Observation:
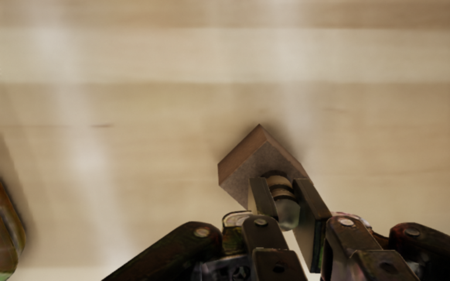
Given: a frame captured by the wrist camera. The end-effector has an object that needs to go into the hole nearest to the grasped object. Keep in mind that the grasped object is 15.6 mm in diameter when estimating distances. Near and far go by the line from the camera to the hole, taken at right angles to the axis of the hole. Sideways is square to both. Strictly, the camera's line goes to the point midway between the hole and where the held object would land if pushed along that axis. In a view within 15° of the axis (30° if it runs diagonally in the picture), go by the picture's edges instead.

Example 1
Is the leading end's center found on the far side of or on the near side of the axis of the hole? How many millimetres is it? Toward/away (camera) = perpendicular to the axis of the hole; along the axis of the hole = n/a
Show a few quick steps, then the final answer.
Leading end at (274, 190), hole at (274, 186)
Gap along the axis ≈ 7.6 mm
Pushed straight in, it lands at (272, 183)
Its miss has a component of 4.0 px to the near side
Scale that way ≈ 1.98 px/mm
Offset = 4.0 / 1.98 = 2.0 mm
Final answer: 2.0 mm to the near side

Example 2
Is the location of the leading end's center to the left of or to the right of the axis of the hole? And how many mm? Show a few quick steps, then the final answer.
Leading end at (274, 190), hole at (274, 186)
Gap along the axis ≈ 7.6 mm
Pushed straight in, it lands at (272, 183)
Its miss has a component of 0.8 px left
Scale that way ≈ 2.18 px/mm
Offset = 0.8 / 2.18 = 0.4 mm
Final answer: 0.4 mm left

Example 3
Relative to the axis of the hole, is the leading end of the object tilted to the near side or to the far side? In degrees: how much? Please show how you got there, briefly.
If it were straight, the object would be seen about 26° from end-on
It's seen about 27° from end-on
Its tail end leans 27 - 26 = 1° to the far side, so its leading end points to the near side
Final answer: 1 deg to the near side

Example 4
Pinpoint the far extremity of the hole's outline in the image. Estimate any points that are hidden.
(280, 202)

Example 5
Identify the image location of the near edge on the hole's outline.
(268, 171)

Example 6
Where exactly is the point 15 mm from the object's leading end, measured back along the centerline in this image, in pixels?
(280, 206)

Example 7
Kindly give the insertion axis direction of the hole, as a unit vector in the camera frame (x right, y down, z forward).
[-0.04, -0.29, 0.95]

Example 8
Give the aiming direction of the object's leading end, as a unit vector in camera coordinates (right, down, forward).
[-0.03, -0.32, 0.95]

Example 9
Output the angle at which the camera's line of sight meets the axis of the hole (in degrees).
25

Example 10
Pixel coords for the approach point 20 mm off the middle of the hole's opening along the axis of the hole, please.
(281, 206)

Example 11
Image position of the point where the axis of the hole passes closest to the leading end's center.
(277, 193)
